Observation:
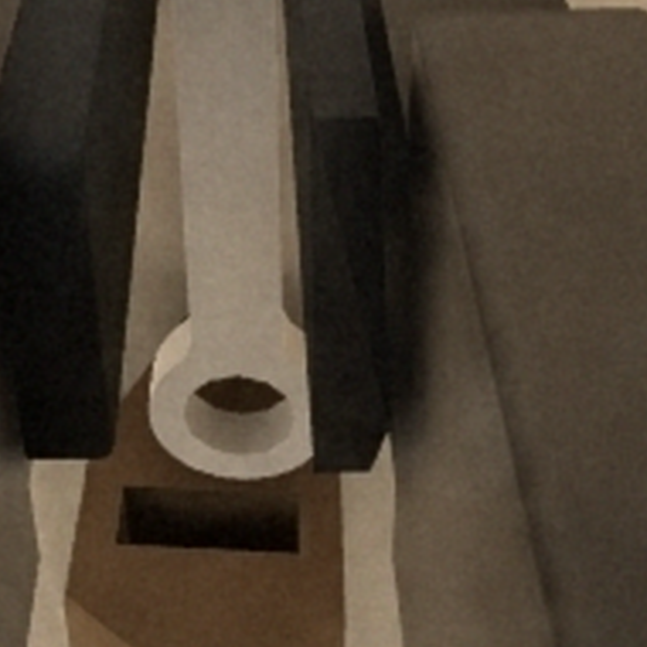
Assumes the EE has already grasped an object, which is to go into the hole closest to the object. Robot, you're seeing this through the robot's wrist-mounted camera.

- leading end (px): [242, 457]
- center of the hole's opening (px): [208, 518]
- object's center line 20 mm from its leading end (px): [234, 281]
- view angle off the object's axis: 35°
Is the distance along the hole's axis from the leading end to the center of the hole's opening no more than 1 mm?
no
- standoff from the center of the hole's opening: 10.9 mm
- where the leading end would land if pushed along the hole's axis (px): [245, 539]
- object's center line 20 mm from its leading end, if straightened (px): [236, 287]
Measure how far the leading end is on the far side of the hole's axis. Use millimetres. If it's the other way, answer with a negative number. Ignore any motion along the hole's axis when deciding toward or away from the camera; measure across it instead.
-1.9
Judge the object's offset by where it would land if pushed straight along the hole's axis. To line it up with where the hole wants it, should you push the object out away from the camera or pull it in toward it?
Push out
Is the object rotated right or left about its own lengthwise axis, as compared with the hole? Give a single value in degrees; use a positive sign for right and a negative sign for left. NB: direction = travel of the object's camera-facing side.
1
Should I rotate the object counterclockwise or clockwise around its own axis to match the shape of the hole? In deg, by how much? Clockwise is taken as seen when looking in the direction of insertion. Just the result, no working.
1° clockwise
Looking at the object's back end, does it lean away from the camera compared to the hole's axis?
yes
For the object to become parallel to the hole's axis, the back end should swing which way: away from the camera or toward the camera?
toward
